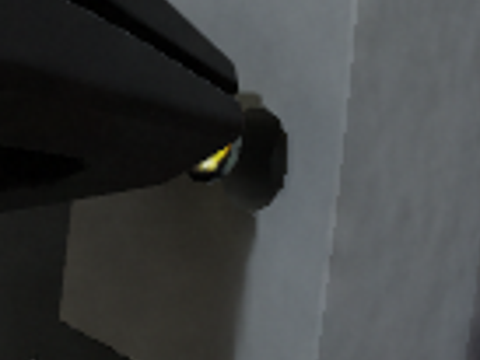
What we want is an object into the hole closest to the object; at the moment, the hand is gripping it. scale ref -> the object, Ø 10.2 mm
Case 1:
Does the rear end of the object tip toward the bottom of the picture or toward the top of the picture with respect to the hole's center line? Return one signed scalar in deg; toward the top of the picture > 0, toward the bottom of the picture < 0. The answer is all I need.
-1
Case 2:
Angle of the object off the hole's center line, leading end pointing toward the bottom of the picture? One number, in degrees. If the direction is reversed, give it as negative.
-1
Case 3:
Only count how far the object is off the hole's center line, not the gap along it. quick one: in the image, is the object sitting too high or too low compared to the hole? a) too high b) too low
a
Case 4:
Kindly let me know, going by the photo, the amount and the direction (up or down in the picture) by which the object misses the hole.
Up, 2.0 mm
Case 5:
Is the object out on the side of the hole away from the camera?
Yes
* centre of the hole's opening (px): [252, 159]
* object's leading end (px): [219, 136]
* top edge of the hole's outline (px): [258, 106]
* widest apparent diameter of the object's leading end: 95 px
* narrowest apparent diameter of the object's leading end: 58 px
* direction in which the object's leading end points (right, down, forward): [0.81, 0.16, 0.56]
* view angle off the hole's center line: 49°
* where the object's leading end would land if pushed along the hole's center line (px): [233, 138]
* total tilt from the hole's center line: 1°
